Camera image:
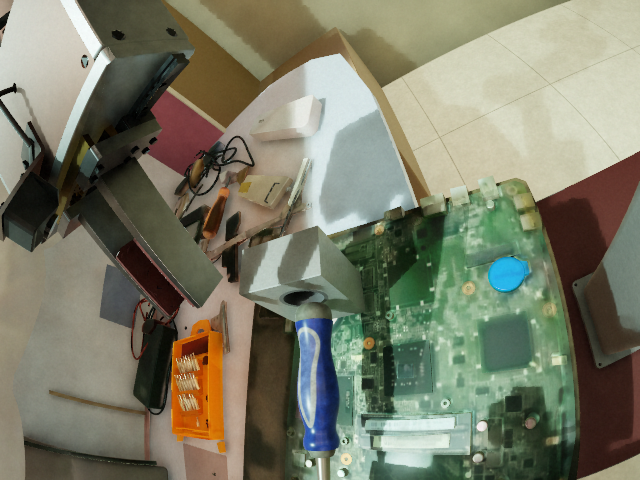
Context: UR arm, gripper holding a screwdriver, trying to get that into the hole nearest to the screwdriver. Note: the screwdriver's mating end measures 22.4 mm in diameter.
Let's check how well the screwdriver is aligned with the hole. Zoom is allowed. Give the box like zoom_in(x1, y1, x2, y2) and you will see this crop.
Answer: zoom_in(240, 280, 420, 460)
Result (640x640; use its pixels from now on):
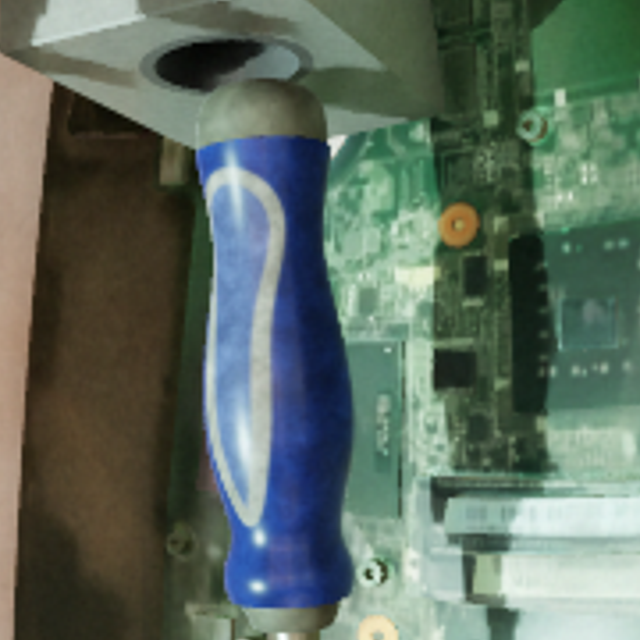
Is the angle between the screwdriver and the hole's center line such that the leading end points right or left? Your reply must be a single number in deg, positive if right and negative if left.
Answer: -1
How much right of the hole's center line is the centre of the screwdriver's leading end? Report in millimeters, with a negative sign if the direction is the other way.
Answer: +5.6
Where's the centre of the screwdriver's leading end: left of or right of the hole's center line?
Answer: Right
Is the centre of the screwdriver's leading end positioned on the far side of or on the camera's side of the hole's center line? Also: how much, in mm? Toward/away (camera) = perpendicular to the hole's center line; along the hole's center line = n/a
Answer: 2.1 mm to the far side
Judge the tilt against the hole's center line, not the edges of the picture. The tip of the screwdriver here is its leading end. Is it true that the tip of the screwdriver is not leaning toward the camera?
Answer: No
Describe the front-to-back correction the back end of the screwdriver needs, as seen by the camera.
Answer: Leaning toward the camera
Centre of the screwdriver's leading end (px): (259, 83)
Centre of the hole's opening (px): (226, 67)
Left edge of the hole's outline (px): (154, 69)
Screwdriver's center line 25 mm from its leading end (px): (267, 224)
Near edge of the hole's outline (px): (224, 39)
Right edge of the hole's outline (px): (299, 64)
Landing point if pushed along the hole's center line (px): (258, 70)
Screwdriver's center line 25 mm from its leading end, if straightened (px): (266, 222)
